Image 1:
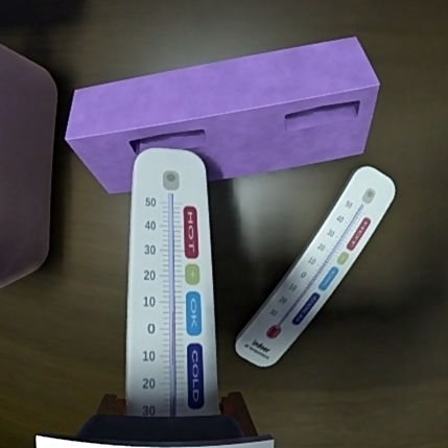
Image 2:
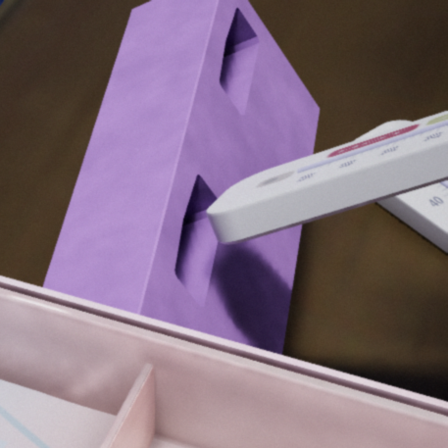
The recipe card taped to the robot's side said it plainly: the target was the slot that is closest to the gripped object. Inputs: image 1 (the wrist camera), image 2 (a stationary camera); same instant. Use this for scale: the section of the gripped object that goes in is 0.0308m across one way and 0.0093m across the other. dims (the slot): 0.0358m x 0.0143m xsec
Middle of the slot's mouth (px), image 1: (168,142)
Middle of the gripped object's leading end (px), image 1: (168,153)
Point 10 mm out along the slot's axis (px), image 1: (168,160)
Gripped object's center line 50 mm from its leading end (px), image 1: (170,262)
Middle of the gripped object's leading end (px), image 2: (221,215)
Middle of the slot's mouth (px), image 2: (199,237)
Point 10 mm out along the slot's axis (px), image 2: (235,225)
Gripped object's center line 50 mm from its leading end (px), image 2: (420,152)
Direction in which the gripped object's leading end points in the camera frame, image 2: [-0.82, 0.27, 0.51]
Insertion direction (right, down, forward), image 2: [-0.80, 0.29, 0.52]
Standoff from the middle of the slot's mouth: 8 mm
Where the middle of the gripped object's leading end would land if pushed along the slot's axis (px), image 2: (192,225)
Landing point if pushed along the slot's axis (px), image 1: (168,138)

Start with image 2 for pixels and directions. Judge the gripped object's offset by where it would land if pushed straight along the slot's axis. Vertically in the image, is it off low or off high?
High

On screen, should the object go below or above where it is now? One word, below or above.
below

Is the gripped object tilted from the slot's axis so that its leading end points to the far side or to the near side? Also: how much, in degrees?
Near side, 0.9°

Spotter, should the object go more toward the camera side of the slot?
No

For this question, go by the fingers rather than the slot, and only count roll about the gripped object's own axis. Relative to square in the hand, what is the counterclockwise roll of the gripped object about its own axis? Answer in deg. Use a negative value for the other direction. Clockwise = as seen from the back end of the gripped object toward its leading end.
-11.3

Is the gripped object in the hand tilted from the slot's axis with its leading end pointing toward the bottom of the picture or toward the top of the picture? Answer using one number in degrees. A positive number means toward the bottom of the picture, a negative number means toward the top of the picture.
-1.4

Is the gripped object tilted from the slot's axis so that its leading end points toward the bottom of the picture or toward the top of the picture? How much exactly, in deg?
Up, 1.4°

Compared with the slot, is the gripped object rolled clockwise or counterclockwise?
Clockwise

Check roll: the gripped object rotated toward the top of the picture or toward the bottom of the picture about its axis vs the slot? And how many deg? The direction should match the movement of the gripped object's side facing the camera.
Up, 24.3°

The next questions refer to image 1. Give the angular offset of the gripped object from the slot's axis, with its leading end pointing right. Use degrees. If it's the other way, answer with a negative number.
-0.3

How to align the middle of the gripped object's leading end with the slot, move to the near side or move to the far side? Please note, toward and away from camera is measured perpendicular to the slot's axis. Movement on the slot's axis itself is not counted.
Far side

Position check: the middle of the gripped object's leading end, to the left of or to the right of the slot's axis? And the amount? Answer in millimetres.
0 mm
